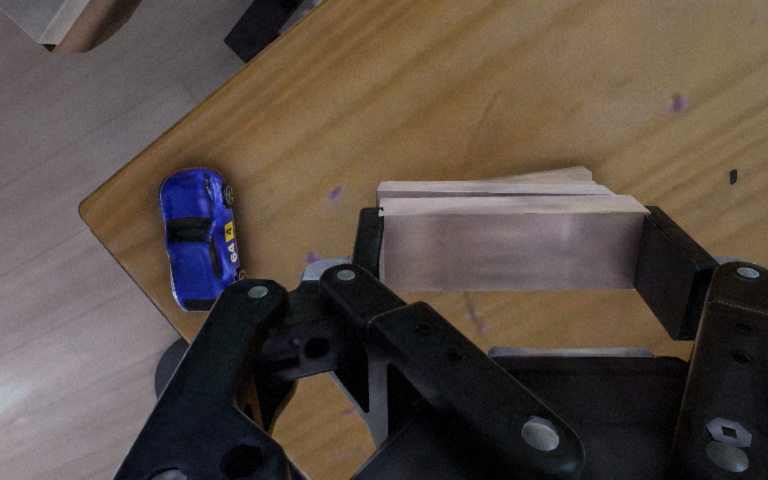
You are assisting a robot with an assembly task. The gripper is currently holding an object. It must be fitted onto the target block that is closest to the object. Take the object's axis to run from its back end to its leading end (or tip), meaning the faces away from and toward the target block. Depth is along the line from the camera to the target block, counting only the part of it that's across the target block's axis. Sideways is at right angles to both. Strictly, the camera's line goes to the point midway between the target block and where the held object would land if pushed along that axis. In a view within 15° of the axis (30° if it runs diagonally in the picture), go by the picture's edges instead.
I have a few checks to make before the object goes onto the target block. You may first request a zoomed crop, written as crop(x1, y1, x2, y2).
crop(340, 10, 740, 410)
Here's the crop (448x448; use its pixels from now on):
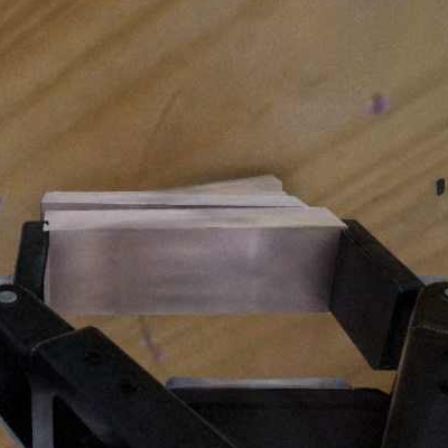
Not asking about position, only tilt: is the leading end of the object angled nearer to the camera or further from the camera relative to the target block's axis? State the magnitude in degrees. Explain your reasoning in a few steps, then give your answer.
Leading end at (180, 250)
10 mm back along its center line: (187, 265)
If it were straight, that would be at (184, 261)
The difference has a component of 4.6 px further from the camera
At about 3.61 px/mm, that's 4.6 / 3.61 = 1.3 mm
Its back end leans asin(1.3 / 10) = 7° that way, so its leading end points nearer to the camera
Final answer: 7 deg nearer
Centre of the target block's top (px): (169, 245)
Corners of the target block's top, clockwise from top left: (39, 200), (310, 205), (299, 290), (40, 282)
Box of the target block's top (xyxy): [39, 200, 310, 290]
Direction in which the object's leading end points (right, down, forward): [0.02, -0.40, 0.92]
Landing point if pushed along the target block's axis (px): (178, 243)
